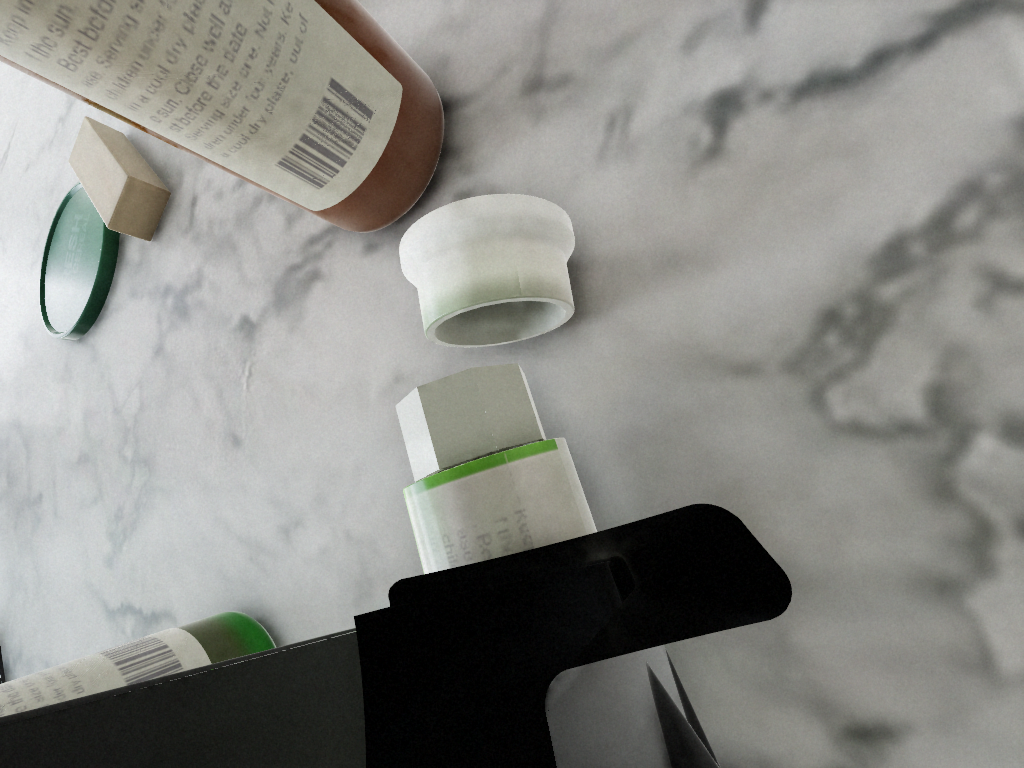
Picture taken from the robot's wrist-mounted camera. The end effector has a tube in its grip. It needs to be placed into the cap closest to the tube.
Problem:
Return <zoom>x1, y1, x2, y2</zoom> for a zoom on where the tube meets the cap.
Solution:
<zoom>240, 250, 680, 690</zoom>
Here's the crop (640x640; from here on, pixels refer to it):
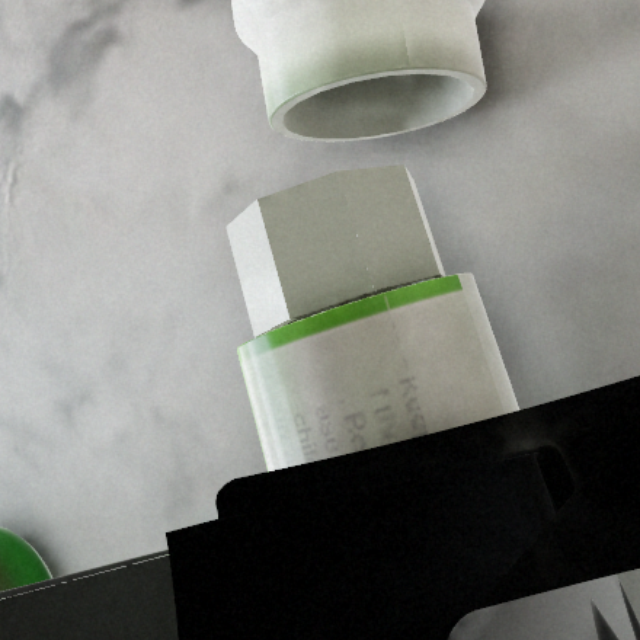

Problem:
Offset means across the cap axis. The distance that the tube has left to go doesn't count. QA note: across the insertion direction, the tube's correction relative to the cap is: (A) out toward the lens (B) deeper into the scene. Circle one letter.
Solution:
B

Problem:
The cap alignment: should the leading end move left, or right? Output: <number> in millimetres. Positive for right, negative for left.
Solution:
9

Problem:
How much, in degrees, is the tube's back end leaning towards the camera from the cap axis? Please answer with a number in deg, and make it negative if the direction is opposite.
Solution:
4

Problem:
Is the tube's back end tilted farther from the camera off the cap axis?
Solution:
no

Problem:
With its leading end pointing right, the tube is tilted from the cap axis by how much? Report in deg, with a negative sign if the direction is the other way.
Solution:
-8

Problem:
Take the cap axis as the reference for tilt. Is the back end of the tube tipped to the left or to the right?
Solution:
right
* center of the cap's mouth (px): (379, 110)
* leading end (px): (324, 202)
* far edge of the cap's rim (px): (378, 135)
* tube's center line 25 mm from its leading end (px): (384, 405)
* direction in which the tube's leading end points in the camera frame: [-0.30, -0.93, 0.22]
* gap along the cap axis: 12 mm
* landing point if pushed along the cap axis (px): (310, 112)
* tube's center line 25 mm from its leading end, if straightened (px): (355, 410)
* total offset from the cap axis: 9 mm
